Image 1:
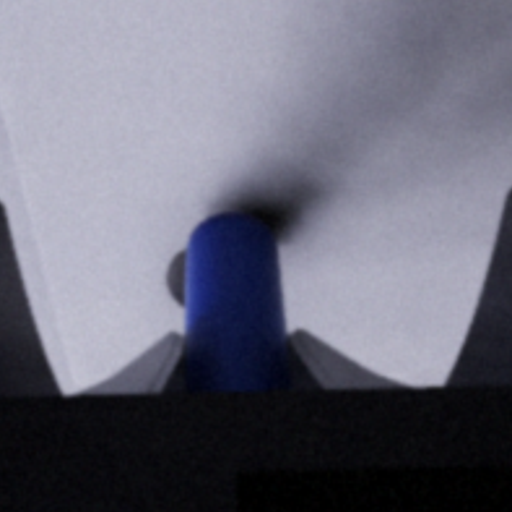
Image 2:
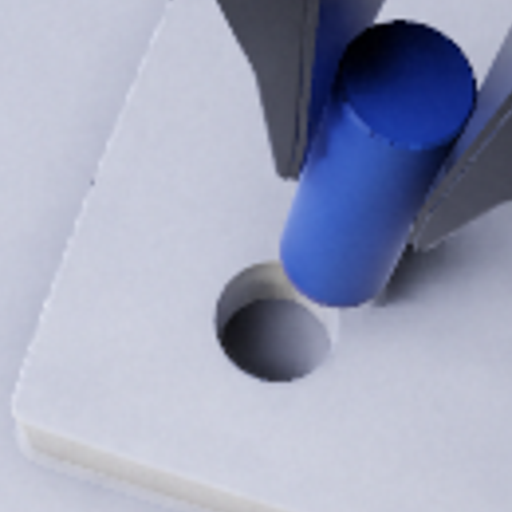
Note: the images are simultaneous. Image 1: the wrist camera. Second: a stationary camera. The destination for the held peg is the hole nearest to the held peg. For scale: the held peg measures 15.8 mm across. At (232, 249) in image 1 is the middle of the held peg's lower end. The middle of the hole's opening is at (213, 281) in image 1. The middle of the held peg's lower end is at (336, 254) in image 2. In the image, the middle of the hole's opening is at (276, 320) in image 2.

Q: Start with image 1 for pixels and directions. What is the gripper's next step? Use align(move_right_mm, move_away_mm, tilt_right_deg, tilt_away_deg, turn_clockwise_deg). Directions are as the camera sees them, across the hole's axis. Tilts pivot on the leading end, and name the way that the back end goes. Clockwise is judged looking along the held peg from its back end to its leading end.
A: align(-2.8, 11.1, -5, 3, 0)
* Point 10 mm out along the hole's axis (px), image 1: (208, 322)
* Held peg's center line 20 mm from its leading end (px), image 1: (235, 331)
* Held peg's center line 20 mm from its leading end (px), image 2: (361, 192)
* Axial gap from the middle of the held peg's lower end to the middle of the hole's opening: 4 mm
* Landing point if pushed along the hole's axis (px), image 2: (334, 265)
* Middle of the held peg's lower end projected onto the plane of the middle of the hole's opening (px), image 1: (233, 233)

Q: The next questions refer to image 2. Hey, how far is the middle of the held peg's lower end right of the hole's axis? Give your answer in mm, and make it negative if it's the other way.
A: 7

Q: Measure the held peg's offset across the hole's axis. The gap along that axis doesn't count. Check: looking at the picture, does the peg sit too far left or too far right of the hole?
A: Too far right

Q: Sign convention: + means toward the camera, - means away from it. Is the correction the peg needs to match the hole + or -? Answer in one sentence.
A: The correction is +.

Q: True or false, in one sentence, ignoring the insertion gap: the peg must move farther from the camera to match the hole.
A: False, it must not move farther from the camera.

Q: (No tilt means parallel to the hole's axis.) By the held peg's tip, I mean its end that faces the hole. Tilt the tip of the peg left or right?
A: Right
